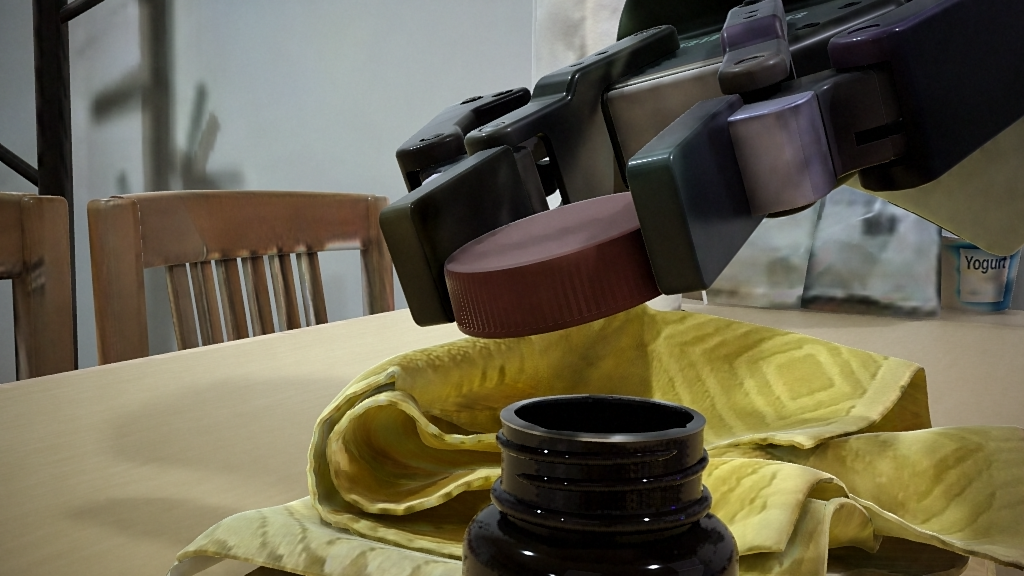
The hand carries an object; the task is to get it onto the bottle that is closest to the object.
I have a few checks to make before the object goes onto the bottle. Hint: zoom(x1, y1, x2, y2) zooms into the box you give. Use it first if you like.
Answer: zoom(350, 100, 820, 570)
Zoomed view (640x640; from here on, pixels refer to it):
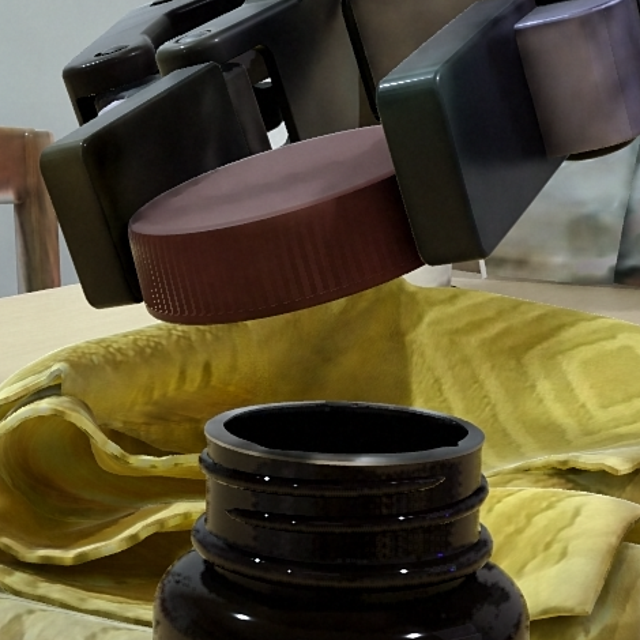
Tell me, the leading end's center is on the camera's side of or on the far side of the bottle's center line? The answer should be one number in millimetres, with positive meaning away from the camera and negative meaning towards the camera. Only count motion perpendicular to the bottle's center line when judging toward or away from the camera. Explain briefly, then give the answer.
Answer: Leading end at (311, 258), bottle at (343, 427)
Gap along the axis ≈ 21.5 mm
Pushed straight on, it lands at (307, 434)
Its miss has a component of 8.0 px towards the camera
Scale that way ≈ 1.7 px/mm
Offset = 8.0 / 1.7 = 4.7 mm
Answer: -4.7
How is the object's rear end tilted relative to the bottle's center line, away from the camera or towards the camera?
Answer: Towards
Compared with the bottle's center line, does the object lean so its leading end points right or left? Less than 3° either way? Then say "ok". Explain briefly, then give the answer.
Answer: Leading end at (311, 258)
10 mm back along its center line: (288, 180)
If it were straight, that would be at (313, 175)
The difference has a component of 24.1 px left
At about 8.36 px/mm, that's 24.1 / 8.36 = 2.9 mm
Its rear end leans asin(2.9 / 10) = 17° that way, so its leading end points right
Answer: Right
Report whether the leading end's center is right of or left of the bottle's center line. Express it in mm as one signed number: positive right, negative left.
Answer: -4.4
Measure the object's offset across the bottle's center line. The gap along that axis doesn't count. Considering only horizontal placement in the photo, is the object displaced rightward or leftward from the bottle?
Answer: It's displaced leftward.
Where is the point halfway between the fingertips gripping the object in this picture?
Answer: (243, 209)
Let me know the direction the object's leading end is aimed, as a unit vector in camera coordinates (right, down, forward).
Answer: [0.28, 0.93, 0.23]
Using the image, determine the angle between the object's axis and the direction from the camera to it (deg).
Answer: 76
